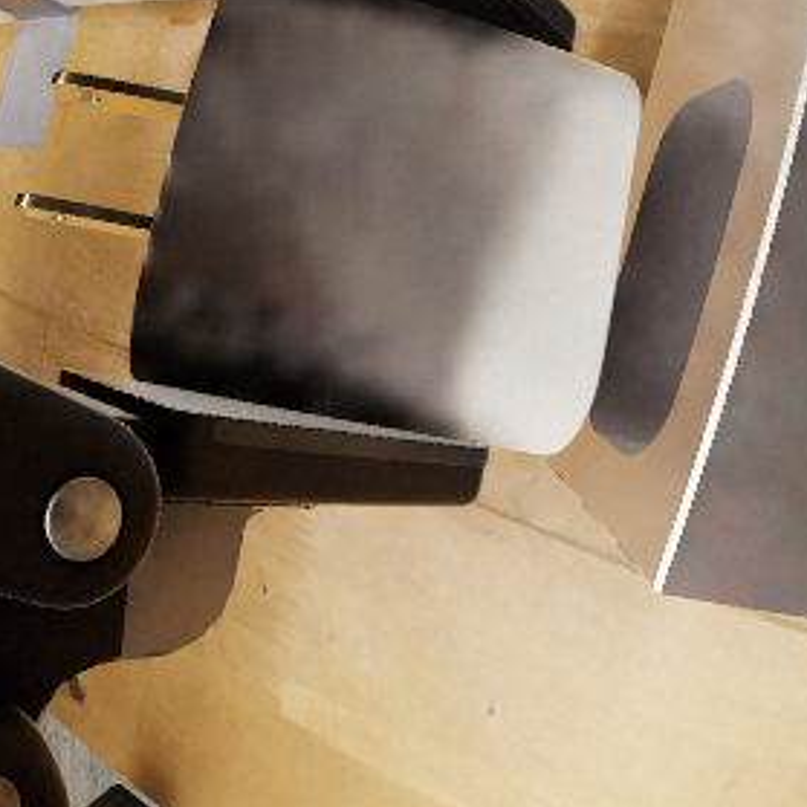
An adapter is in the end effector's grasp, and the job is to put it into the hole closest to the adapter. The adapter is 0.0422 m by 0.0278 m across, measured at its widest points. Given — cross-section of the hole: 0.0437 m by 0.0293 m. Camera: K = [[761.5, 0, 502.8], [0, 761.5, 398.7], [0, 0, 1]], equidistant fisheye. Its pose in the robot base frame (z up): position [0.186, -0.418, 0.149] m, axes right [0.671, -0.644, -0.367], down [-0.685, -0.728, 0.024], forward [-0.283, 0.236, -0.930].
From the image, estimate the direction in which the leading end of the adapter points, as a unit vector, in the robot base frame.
[0.39, -0.64, -0.66]

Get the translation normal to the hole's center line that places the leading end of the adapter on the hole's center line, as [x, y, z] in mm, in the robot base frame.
[3.1, 1.8, -0.1]

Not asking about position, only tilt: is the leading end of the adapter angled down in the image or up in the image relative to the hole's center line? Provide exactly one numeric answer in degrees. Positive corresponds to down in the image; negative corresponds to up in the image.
-1

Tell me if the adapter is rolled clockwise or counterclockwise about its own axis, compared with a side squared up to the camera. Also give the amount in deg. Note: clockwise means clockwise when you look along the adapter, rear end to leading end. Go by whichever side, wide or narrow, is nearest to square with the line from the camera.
counterclockwise, 14°

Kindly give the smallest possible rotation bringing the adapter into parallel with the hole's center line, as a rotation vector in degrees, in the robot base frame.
[-9, -4, -2]

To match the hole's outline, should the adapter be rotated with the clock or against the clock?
with

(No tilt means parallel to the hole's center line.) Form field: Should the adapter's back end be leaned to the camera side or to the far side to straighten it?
The back end should be leaned 10° to the far side.

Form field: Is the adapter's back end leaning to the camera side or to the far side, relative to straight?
The back end leans 10° to the camera side.
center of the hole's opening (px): (662,262)
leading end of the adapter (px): (563,262)
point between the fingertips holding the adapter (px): (467,245)
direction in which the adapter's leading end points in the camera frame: [0.92, 0.18, 0.36]
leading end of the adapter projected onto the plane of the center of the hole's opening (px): (654,291)
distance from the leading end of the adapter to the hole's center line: 3.6 mm
